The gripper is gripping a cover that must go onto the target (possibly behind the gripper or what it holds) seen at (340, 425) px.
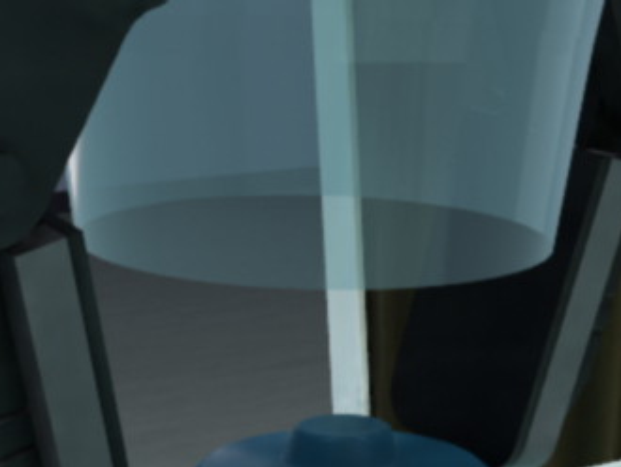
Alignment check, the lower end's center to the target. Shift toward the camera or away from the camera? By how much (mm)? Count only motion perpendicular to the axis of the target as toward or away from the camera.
toward, 0.1 mm
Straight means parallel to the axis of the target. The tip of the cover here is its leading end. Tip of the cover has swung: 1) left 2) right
1
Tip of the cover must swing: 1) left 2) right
2
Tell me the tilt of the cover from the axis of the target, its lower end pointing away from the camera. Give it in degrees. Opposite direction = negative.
+2.0
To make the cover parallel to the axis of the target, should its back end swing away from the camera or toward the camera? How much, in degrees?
away, 2.0 degrees
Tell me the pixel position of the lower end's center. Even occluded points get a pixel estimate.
(314,236)
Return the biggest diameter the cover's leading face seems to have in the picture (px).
480 px
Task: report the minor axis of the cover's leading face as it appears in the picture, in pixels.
96 px
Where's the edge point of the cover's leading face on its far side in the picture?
(315,195)
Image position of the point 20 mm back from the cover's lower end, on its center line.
(319,29)
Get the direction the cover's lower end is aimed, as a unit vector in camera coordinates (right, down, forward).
[-0.02, 0.93, 0.37]
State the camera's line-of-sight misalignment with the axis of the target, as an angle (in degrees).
74.5 degrees
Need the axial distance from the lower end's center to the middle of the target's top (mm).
19.6 mm
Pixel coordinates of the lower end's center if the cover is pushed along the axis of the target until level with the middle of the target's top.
(315,424)
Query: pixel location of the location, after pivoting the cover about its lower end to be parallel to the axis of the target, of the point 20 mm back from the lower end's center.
(313,28)
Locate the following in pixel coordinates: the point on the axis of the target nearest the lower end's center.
(340,236)
